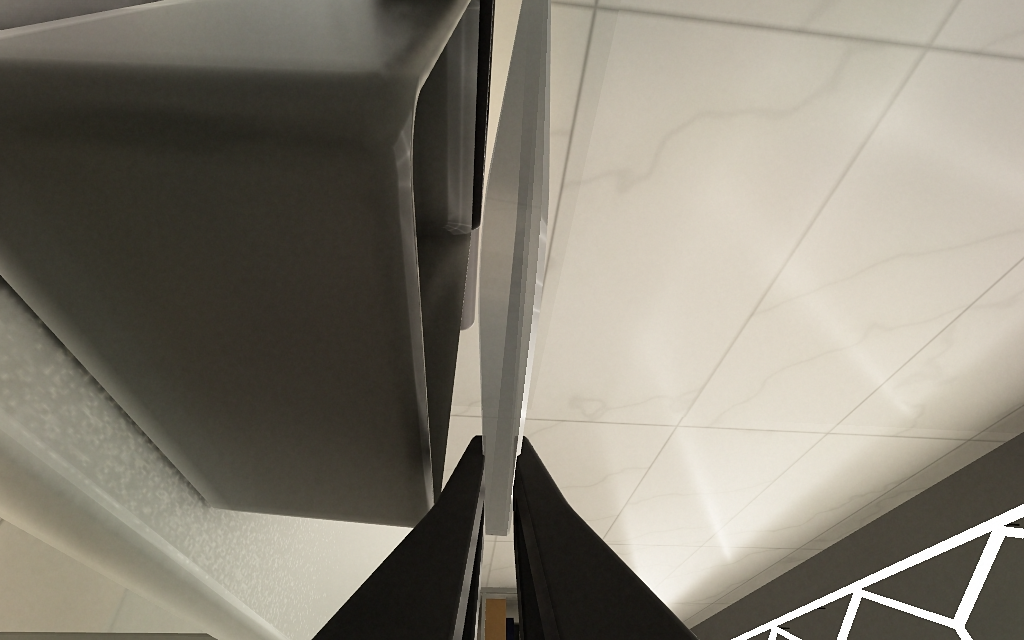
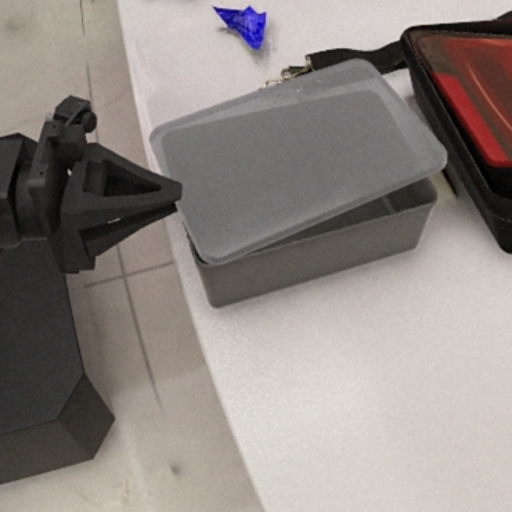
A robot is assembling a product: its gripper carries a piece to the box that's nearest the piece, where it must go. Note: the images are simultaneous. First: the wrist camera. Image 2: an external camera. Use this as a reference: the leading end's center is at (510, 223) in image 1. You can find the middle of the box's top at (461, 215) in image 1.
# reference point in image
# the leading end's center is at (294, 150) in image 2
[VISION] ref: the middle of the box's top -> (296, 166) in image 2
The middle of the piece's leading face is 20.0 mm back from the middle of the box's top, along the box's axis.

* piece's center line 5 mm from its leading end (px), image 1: (523, 224)
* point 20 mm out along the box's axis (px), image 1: (510, 219)
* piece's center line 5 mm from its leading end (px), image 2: (294, 146)
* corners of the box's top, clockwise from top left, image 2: (158, 132), (375, 87), (443, 201), (197, 270)
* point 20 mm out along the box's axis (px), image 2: (296, 149)
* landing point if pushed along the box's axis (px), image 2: (293, 167)
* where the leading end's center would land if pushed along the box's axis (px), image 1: (461, 219)
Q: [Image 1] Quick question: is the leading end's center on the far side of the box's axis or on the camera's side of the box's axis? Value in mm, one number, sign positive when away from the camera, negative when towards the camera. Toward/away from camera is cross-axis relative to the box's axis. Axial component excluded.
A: -2
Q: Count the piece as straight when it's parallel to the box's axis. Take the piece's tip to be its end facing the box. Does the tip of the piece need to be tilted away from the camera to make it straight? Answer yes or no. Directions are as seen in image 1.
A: no
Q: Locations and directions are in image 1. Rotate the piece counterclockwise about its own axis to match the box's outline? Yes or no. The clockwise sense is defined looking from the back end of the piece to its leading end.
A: no
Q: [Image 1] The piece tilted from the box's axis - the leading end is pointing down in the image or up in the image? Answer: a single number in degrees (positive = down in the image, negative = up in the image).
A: 1
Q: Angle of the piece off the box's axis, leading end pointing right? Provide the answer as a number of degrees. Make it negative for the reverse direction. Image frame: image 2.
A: 5
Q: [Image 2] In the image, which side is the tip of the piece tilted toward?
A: Right
